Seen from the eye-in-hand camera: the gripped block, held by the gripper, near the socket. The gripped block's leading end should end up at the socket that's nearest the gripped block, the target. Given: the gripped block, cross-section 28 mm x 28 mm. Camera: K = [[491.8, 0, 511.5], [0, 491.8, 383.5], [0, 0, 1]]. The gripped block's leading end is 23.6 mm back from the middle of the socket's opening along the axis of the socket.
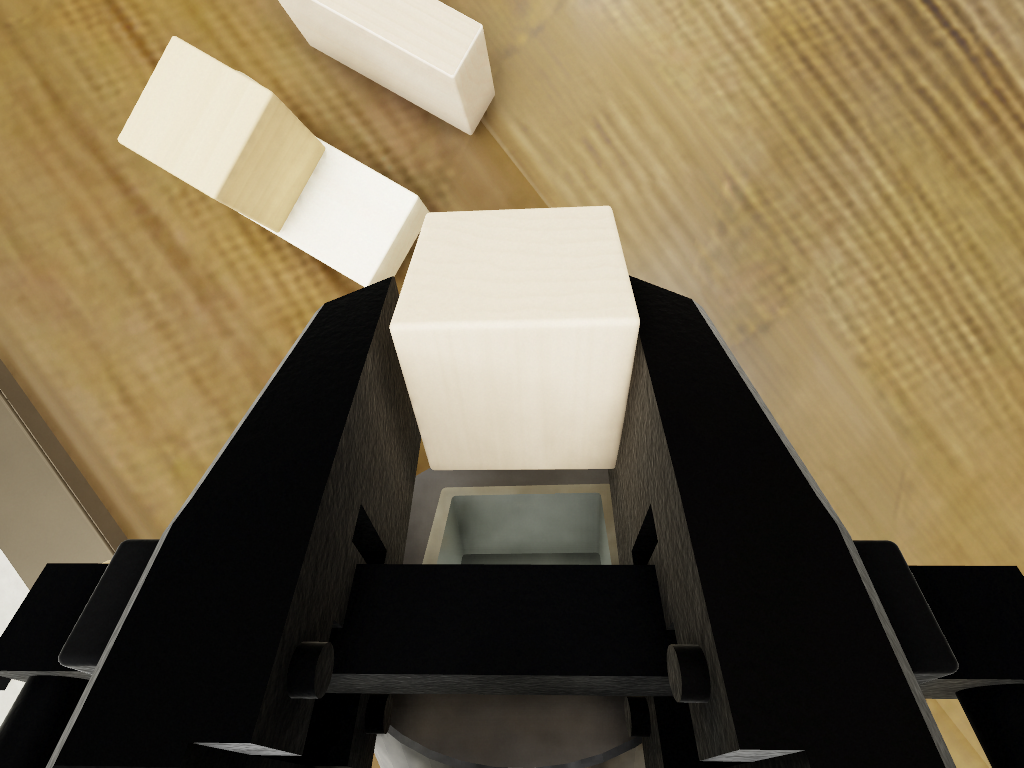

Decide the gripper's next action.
Tilt the gripped block's rear end 16 degrees away from the camera, pivoting on its leading end. Move the gripped block 2 mm left and 11 mm towards the camera. Then push it straight in.
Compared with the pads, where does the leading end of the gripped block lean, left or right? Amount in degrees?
Right, 2 degrees
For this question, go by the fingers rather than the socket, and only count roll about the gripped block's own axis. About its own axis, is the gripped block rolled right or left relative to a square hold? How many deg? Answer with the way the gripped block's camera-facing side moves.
Left, 1 degree
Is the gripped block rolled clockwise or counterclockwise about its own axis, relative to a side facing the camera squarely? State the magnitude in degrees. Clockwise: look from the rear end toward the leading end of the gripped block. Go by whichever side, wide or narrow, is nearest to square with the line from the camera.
Clockwise, 3 degrees
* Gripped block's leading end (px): (523, 402)
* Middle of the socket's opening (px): (523, 552)
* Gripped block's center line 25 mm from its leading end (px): (516, 276)
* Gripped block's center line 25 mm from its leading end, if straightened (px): (512, 256)
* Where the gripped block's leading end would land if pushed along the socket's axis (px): (531, 507)
